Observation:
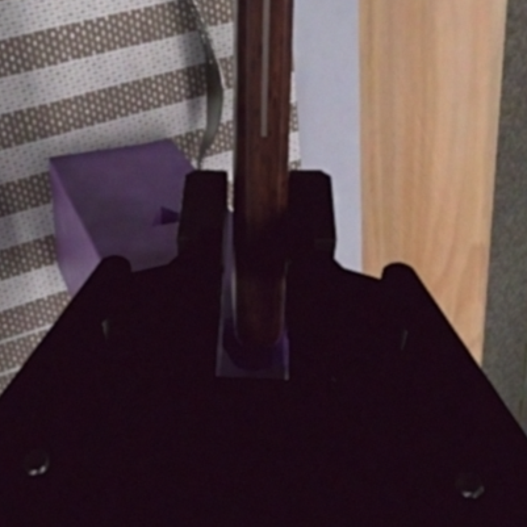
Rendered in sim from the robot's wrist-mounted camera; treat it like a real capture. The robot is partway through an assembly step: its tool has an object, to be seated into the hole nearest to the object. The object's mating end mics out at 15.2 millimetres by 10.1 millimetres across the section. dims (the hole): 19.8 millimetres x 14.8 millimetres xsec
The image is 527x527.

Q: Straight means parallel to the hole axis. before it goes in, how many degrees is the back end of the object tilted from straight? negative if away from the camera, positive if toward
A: +11°

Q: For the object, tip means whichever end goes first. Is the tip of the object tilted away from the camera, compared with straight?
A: Yes

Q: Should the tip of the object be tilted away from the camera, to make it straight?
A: No

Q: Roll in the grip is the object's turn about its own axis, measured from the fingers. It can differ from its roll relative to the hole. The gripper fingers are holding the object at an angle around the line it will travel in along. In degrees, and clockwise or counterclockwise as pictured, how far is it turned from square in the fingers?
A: 5 degrees, counterclockwise

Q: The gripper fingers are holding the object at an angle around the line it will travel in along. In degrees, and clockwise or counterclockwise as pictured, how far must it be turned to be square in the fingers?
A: 5 degrees, clockwise

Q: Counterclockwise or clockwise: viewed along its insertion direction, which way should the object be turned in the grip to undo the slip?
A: It should be turned clockwise in the grip.

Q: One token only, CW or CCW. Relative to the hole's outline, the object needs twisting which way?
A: CCW

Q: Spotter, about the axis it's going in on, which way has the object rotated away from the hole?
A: Clockwise
